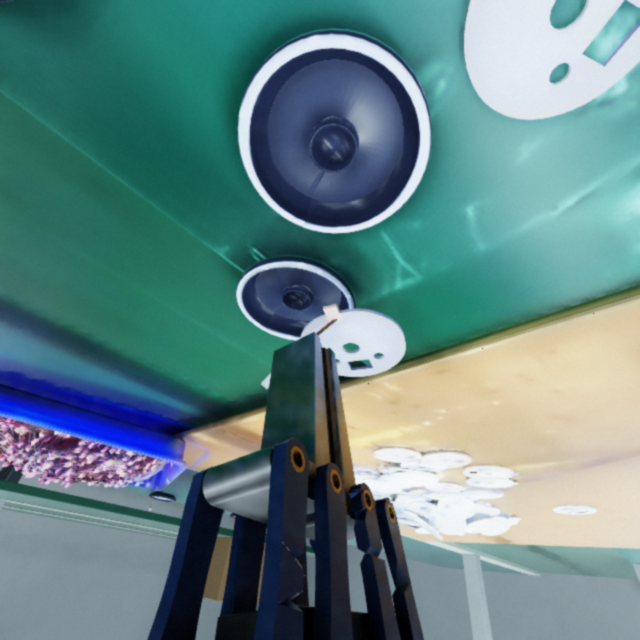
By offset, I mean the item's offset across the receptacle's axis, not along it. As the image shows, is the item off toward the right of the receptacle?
Yes
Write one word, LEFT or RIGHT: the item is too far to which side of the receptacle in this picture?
RIGHT
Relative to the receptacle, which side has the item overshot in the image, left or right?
Right
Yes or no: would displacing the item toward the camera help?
No
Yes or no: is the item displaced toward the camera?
Yes
